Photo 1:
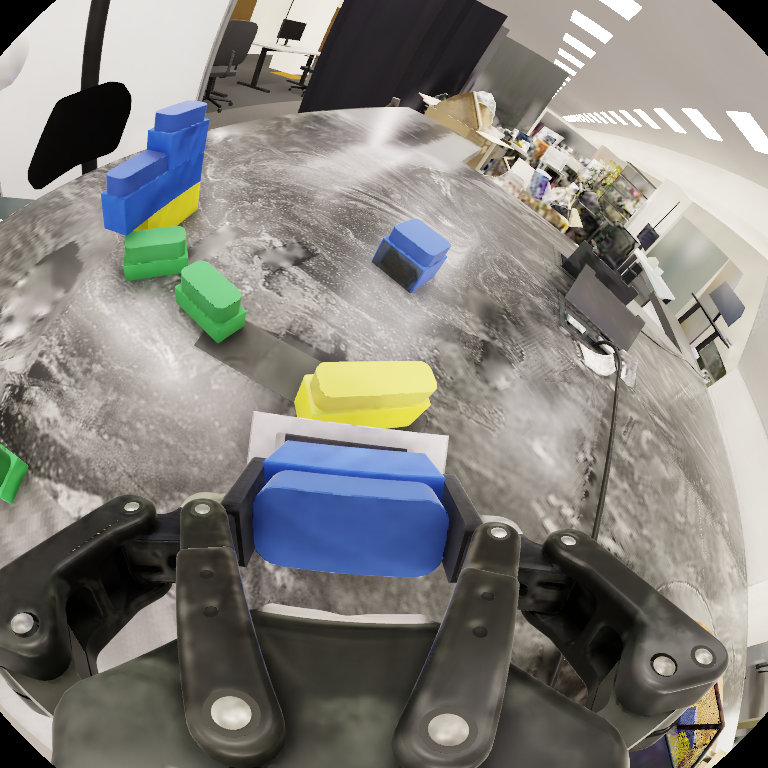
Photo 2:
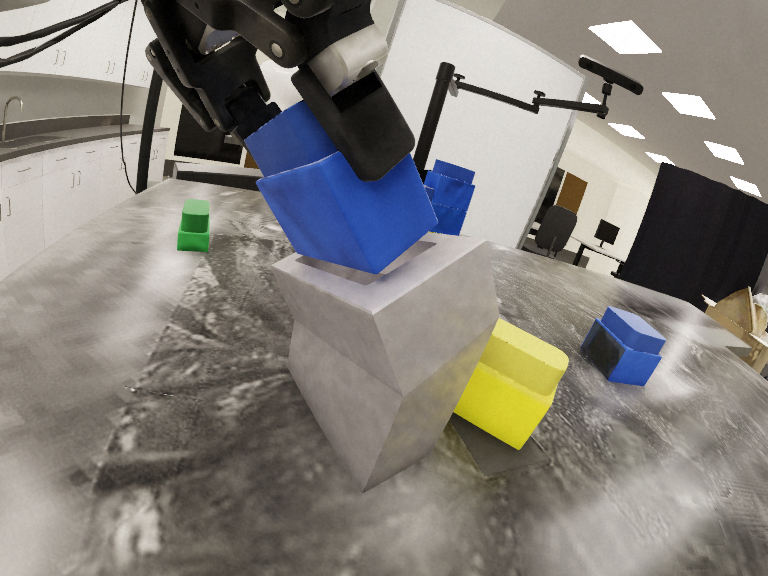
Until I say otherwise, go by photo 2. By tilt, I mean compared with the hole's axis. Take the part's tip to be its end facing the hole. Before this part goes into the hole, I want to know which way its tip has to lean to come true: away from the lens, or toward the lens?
Toward the lens
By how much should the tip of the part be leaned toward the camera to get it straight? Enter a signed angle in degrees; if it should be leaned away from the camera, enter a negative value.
4.8°
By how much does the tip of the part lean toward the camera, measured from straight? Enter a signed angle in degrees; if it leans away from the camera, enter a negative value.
-4.8°
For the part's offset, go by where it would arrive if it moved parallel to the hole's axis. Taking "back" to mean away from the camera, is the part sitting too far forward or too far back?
too far forward
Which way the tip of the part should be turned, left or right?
It should be turned to the left.
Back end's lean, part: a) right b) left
b
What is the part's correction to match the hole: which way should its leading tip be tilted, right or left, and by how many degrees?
Left, 7.6 degrees
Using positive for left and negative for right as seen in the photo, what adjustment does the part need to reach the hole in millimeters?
+2.5 mm
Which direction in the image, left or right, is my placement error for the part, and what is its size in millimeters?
Right, 2.5 mm
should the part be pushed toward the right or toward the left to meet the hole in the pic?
toward the left
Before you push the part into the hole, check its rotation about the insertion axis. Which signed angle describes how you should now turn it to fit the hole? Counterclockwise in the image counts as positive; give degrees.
-1.6°
